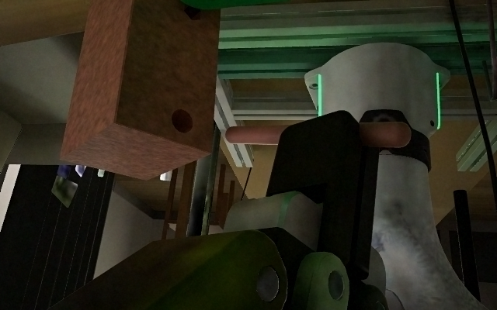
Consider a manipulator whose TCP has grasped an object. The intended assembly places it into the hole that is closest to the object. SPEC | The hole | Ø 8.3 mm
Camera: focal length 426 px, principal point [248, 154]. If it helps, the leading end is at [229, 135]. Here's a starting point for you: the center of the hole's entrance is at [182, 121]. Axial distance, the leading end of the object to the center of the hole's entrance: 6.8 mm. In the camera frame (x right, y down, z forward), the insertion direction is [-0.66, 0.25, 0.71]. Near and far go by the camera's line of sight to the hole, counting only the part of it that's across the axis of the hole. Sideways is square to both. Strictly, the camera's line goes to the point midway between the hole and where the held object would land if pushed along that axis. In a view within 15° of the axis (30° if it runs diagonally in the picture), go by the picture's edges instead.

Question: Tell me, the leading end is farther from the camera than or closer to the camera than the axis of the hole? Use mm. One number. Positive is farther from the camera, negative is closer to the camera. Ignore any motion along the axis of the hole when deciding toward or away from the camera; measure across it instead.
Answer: 10.3

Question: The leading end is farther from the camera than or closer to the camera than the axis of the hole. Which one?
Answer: Farther

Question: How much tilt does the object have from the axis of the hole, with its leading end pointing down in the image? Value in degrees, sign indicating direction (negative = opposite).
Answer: -13.6

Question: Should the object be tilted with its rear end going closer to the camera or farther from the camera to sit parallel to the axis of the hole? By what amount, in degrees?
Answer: 9.4° farther

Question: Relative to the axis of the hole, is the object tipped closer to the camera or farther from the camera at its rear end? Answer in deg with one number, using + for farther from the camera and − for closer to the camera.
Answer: -9.4

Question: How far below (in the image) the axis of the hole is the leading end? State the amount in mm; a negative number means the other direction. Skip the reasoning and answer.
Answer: 11.2

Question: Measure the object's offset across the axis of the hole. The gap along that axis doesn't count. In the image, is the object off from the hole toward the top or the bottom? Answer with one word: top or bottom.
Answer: bottom

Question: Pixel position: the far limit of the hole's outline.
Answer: [191, 117]

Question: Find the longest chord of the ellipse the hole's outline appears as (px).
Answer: 25

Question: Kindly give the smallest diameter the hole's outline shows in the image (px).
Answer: 19

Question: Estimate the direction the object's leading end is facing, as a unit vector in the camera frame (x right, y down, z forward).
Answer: [-0.64, -0.03, 0.76]

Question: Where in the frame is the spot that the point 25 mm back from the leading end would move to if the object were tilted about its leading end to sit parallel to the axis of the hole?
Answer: [282, 112]

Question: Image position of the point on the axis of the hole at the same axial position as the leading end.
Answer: [194, 114]

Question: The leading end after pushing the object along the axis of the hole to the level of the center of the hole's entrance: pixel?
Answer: [217, 140]
